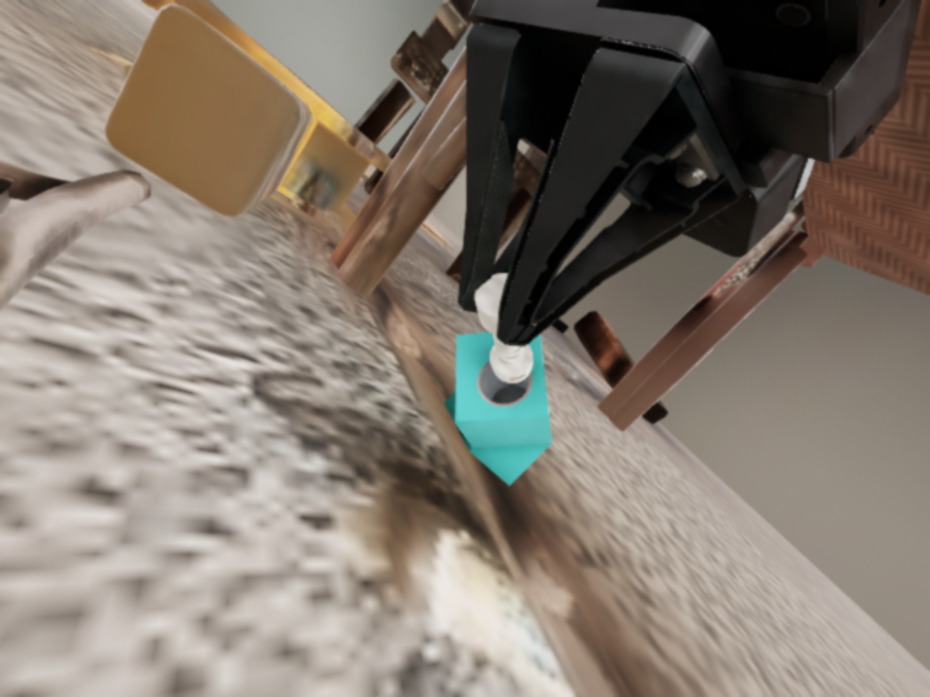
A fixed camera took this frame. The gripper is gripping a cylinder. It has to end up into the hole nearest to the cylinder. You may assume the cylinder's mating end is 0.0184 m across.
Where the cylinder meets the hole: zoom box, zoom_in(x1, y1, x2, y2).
zoom_in(400, 270, 580, 450)
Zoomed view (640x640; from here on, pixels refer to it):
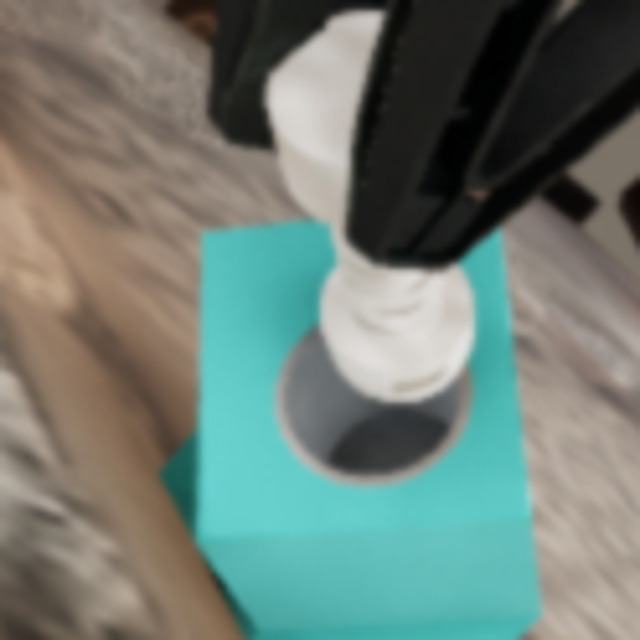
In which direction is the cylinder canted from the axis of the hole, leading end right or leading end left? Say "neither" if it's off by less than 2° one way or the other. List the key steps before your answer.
Leading end at (401, 344)
50 mm back along its center line: (365, 98)
If it were straight, that would be at (341, 111)
The difference has a component of 26.8 px right
At about 10.34 px/mm, that's 26.8 / 10.34 = 2.6 mm
Its rear end leans asin(2.6 / 50) = 3° that way, so its leading end points left
So: left
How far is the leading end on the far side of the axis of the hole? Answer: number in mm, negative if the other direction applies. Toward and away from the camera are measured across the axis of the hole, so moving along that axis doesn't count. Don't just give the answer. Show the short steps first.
Leading end at (401, 344), hole at (371, 392)
Gap along the axis ≈ 4.4 mm
Pushed straight in, it lands at (404, 359)
Its miss has a component of 23.6 px farther from the camera
Scale that way ≈ 6.92 px/mm
Offset = 23.6 / 6.92 = 3.4 mm
So: +3.4
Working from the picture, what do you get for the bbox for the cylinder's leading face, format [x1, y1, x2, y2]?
[335, 286, 468, 403]
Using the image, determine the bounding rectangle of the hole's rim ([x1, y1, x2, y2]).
[284, 313, 462, 477]
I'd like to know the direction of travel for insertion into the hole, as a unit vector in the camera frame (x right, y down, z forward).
[0.22, 0.49, 0.84]
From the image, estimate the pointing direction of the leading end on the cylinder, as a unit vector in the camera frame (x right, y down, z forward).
[0.17, 0.52, 0.84]
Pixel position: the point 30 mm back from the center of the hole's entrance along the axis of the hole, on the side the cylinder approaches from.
(335, 278)
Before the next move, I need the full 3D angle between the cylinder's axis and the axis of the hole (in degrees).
3°
